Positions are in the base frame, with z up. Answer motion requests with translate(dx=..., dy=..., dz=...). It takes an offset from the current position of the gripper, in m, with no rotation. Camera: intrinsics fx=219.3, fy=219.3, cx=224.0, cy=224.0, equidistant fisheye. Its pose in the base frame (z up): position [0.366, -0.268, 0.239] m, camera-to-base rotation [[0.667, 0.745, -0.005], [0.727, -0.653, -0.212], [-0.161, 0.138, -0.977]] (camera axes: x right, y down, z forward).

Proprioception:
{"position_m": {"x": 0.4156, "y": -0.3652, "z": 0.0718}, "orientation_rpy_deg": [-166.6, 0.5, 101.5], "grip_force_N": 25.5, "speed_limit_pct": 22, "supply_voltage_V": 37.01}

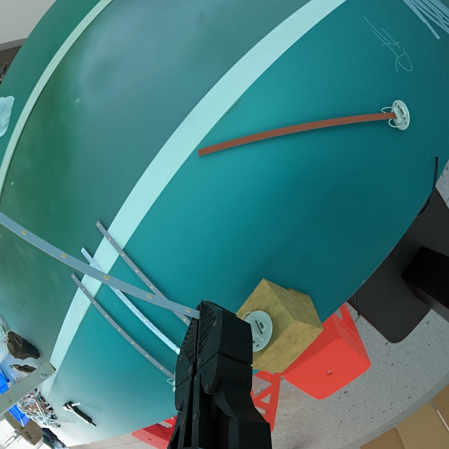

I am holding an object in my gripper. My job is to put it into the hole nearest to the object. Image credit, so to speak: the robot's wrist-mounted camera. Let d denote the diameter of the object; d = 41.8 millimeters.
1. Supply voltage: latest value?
37.01 V
